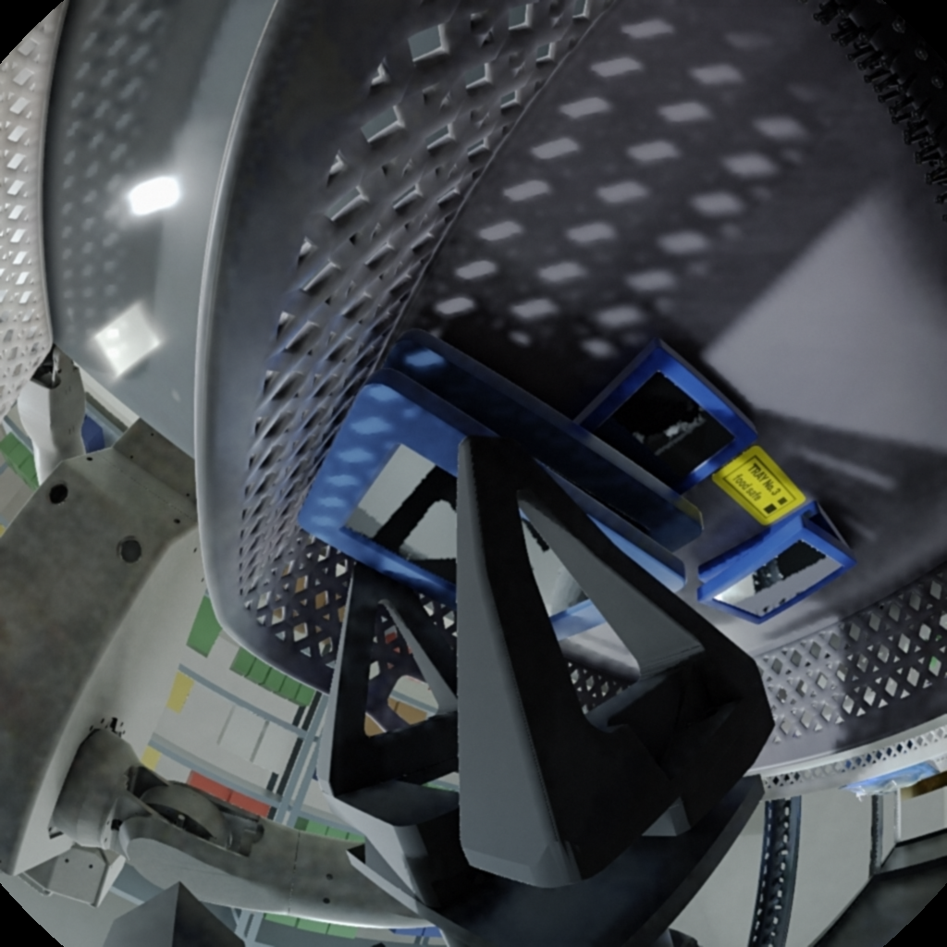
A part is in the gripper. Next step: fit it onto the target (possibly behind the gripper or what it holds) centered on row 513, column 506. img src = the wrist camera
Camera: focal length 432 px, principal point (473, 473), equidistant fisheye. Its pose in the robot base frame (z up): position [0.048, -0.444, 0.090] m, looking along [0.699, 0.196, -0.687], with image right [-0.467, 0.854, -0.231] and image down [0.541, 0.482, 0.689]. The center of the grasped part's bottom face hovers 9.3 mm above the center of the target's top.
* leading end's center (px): (485, 540)
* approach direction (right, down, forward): [0.23, -0.69, 0.69]
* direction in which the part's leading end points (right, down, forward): [0.21, -0.69, 0.69]
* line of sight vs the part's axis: 54°
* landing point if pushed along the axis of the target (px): (491, 517)
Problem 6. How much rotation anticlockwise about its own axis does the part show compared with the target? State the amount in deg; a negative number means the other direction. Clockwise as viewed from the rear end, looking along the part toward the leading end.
-4
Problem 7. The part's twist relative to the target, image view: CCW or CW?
CW
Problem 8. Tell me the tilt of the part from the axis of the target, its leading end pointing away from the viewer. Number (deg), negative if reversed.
0
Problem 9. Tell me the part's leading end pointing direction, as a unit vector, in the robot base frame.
[0.01, -0.02, -1.00]
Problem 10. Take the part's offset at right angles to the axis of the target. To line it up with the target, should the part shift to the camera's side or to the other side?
the camera's side
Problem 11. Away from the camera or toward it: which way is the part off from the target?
away
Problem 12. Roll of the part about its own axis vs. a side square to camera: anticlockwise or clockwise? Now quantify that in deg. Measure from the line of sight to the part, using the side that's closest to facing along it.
26° clockwise
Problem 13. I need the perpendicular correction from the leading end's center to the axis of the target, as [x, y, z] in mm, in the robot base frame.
[-5.0, 2.3, 0.0]
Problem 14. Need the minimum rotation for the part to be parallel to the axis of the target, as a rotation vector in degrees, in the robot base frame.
[1, 1, 0]
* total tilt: 1°
